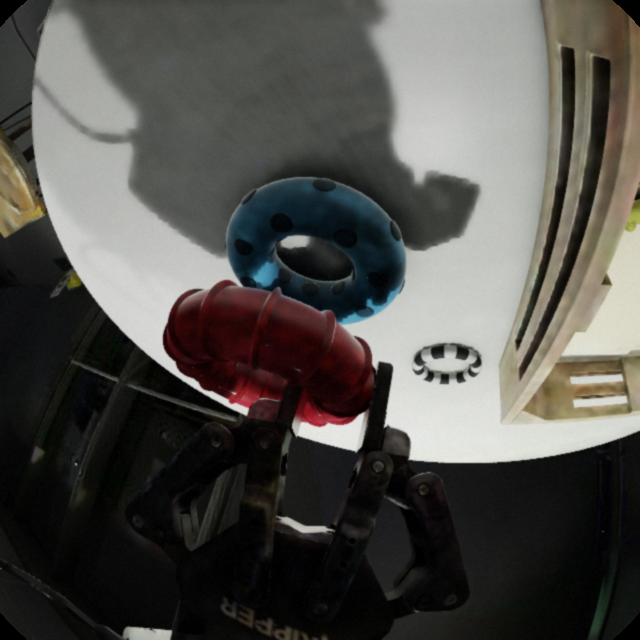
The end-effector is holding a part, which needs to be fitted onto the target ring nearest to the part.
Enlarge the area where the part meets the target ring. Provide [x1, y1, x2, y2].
[140, 160, 480, 500]
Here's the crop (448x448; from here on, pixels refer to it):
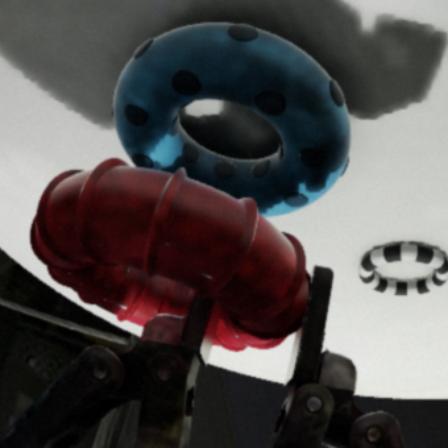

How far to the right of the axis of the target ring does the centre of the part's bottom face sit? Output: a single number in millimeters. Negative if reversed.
-4.6

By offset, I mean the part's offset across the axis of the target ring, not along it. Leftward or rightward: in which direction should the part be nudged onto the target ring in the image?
Rightward

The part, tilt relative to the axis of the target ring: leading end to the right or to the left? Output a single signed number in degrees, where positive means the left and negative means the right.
-1

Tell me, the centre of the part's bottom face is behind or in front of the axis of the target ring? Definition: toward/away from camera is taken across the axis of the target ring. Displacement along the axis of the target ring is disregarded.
behind

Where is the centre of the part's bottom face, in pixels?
(180, 236)

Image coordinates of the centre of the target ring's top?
(219, 161)

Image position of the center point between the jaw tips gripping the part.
(272, 266)

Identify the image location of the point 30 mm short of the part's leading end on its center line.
(152, 313)

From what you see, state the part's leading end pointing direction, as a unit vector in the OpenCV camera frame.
[0.24, -0.81, 0.54]

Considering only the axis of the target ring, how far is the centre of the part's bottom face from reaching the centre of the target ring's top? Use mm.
31.0 mm
